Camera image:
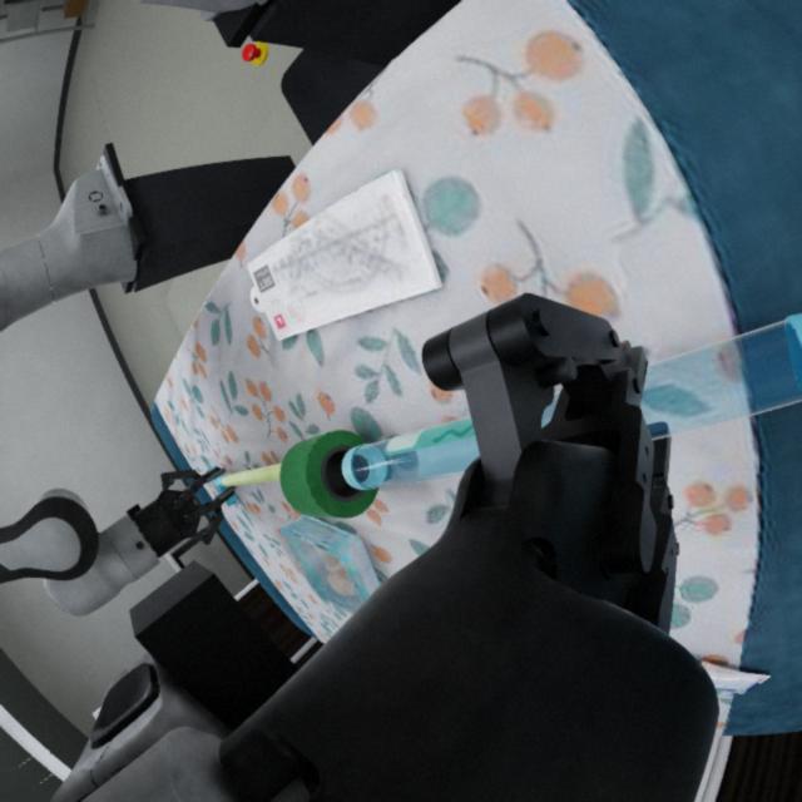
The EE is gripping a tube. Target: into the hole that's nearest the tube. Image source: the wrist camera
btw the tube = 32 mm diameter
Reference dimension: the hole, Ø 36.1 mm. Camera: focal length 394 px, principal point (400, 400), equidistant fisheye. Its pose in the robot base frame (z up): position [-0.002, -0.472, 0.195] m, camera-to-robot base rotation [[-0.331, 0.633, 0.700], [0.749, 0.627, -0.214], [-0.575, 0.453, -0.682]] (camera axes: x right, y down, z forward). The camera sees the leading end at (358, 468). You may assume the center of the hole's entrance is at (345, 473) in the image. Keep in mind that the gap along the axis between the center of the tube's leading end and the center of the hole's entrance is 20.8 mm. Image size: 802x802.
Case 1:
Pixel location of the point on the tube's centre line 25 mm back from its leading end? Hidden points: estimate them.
(380, 464)

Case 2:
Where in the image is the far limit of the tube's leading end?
(374, 466)

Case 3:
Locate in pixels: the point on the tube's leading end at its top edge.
(355, 447)

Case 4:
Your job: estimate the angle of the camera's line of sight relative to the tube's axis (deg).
36°

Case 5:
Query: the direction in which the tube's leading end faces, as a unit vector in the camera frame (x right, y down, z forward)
[-0.66, 0.24, 0.72]

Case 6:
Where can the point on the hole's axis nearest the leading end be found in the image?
(361, 471)

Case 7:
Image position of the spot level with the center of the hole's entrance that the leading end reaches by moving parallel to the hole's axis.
(342, 471)

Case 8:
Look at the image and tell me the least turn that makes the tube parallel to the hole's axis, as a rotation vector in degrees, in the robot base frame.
[0, 0, -1]

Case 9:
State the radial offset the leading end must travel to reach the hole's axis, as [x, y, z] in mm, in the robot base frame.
[1.5, 2.6, -1.0]

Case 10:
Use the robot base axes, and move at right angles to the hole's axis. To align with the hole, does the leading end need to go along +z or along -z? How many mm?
-z, 1.0 mm

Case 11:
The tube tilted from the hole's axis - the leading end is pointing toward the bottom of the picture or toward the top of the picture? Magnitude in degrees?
Down, 1°

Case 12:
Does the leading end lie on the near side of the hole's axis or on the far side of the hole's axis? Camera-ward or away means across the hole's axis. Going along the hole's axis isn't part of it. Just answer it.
Near side

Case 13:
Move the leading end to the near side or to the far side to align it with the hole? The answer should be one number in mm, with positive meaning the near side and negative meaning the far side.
-2.2

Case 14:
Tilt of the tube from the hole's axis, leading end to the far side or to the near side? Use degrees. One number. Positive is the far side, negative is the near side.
1
